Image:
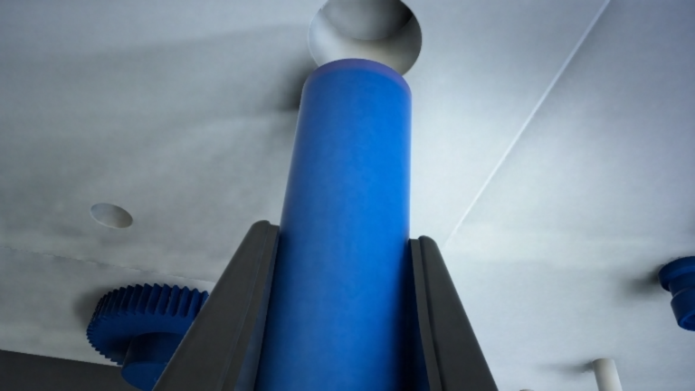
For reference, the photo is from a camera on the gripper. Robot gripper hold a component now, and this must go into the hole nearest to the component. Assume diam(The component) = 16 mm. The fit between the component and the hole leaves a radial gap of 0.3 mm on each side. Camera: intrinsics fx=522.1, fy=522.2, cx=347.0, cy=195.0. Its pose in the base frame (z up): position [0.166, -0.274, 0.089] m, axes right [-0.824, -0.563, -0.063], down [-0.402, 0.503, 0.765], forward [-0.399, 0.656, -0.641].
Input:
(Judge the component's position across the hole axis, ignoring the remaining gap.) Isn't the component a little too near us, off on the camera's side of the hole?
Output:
No
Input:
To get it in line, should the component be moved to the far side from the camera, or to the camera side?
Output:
To the camera side, 3.9 mm.
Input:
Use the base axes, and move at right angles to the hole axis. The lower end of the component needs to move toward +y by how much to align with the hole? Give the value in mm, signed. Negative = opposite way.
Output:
-3.6
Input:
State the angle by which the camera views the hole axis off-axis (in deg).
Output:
34 deg
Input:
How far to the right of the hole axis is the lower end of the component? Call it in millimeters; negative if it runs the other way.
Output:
-0.5
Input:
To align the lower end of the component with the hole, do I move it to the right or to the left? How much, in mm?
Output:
right, 0.5 mm
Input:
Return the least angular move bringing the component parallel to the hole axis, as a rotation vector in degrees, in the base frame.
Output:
[7, 3, 0]
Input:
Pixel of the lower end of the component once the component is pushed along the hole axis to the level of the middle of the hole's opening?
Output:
(359, 64)
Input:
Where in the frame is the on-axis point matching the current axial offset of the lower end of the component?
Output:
(362, 75)
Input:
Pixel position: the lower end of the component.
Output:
(357, 97)
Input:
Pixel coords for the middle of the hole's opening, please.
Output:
(364, 43)
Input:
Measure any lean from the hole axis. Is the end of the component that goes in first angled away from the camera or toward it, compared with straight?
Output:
toward
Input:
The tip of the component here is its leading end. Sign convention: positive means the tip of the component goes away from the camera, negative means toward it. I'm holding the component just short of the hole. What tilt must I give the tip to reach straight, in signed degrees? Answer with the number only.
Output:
8
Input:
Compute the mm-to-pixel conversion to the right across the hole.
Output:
6.6
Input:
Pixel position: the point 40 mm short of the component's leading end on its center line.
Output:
(330, 377)
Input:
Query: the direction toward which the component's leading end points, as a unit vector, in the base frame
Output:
[0.06, -0.12, -0.99]
